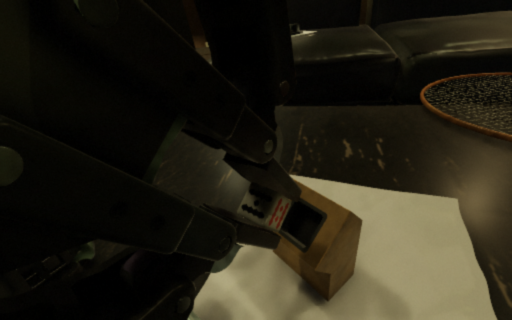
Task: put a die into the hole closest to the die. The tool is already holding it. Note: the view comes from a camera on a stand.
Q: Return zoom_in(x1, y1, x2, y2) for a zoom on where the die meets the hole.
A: zoom_in(240, 160, 380, 300)
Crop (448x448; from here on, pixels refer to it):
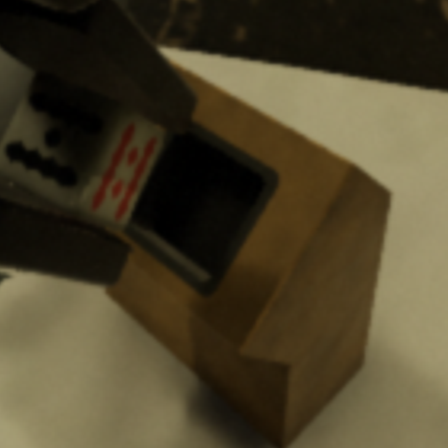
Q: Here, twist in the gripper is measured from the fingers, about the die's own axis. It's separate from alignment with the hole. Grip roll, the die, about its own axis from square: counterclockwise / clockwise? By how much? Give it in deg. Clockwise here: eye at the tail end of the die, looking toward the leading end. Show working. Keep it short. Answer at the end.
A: Across its leading end, its midline runs from [80, 213] to [126, 115]
Square in the fingers, that would run from [81, 213] to [125, 114]
So it's rolled about 1° clockwise
=> clockwise, 1°
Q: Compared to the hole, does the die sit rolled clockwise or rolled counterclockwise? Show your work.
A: Across its leading end, its midline runs from [80, 213] to [126, 115]
Matched to the hole, that would run from [74, 209] to [132, 118]
So it's rolled about 9° counterclockwise
=> counterclockwise
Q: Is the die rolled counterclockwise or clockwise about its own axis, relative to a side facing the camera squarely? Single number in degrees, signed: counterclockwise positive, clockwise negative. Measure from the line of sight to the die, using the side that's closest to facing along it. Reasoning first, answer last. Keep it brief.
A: Across its leading end, its midline runs from [80, 213] to [126, 115]
Square to the camera, that would run from [78, 212] to [128, 116]
So it's rolled about 3° counterclockwise
=> 3
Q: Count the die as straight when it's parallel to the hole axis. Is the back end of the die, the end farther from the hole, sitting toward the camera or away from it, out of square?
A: Toward the camera
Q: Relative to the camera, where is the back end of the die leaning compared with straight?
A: Toward the camera
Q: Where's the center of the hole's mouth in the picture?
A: [192, 200]
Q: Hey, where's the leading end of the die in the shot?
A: [103, 163]
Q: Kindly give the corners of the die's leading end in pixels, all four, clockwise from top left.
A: [84, 97], [170, 133], [124, 236], [39, 191]
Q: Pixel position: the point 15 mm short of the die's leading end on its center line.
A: [55, 137]
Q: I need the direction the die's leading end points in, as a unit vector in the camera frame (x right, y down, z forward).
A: [0.48, 0.39, 0.78]
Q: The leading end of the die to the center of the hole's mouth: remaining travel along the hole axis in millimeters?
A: 25.9 mm
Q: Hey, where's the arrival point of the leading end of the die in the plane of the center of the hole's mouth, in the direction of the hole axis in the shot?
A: [184, 200]
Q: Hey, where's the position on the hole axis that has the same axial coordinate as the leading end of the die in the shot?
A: [112, 163]
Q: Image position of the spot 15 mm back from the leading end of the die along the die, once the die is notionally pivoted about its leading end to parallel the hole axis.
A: [44, 136]
